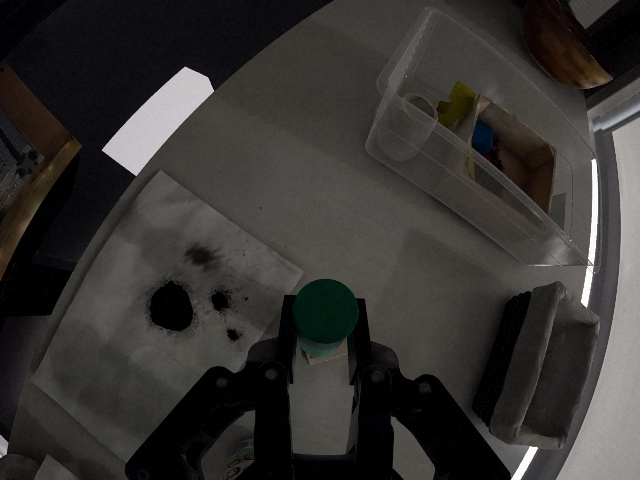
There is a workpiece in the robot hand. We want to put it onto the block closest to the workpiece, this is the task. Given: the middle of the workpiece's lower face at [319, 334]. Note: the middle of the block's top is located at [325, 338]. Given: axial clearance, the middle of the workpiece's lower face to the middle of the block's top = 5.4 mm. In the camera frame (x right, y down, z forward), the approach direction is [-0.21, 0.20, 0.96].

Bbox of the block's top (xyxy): [297, 309, 353, 366]
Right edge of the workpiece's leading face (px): [342, 332]
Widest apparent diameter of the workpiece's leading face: 46 px
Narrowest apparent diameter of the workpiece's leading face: 45 px
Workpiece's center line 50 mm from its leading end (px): [324, 317]
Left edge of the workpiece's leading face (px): [296, 334]
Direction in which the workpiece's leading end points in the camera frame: [-0.05, 0.46, 0.89]
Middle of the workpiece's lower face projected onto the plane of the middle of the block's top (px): [317, 333]
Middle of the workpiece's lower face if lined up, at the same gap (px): [327, 339]
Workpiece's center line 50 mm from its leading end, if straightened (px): [342, 346]
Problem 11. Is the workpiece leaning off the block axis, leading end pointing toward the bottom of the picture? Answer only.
Yes
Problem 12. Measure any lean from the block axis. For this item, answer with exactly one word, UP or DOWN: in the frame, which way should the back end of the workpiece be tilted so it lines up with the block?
DOWN
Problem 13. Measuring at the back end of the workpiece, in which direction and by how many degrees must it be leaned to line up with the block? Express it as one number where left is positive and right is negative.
-9°
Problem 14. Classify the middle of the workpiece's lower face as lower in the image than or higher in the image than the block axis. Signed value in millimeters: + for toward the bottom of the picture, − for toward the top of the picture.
-3.4
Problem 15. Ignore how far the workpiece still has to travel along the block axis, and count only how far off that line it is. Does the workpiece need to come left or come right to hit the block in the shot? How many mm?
Right, 5.3 mm
